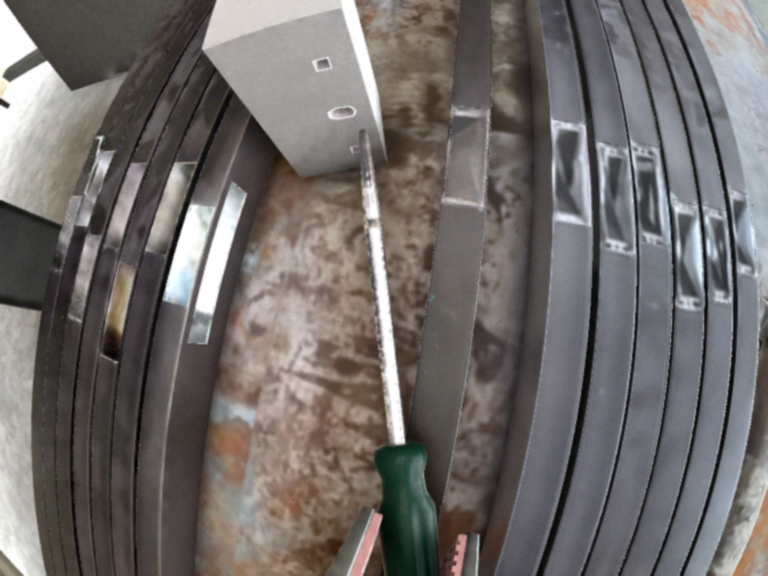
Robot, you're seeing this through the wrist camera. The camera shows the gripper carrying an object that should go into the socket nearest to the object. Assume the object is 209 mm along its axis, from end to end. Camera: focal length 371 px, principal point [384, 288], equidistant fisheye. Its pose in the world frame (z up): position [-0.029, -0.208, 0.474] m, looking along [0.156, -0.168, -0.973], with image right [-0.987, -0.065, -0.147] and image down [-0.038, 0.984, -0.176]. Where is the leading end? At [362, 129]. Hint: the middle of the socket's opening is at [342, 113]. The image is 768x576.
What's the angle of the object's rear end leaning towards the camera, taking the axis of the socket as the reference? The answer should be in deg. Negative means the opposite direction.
2

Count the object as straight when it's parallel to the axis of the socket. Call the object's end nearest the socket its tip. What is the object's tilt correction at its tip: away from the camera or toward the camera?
The tip needs 2° toward the camera.

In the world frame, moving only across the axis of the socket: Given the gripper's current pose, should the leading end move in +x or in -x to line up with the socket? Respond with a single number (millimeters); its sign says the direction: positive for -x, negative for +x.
-7.7

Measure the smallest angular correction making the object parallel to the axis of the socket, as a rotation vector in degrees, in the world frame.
[-2, 0, -1]

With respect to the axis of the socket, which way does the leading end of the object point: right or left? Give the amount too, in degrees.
1 deg left

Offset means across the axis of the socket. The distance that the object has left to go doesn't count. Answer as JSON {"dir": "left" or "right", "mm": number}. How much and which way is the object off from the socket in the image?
{"dir": "right", "mm": 8.3}

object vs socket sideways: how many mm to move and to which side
8.3 mm, left

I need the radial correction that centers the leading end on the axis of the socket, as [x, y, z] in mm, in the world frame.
[7.7, 1.3, 3.6]

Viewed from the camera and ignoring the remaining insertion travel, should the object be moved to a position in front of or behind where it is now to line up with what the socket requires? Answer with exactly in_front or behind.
in_front

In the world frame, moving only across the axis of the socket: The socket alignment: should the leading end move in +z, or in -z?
+z

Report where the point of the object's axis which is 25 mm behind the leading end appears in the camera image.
[368, 178]

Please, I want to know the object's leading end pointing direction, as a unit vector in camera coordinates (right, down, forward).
[-0.11, -0.97, 0.22]

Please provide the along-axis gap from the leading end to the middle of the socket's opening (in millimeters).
8.5

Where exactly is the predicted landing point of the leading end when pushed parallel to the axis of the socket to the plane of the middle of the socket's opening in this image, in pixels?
[361, 114]
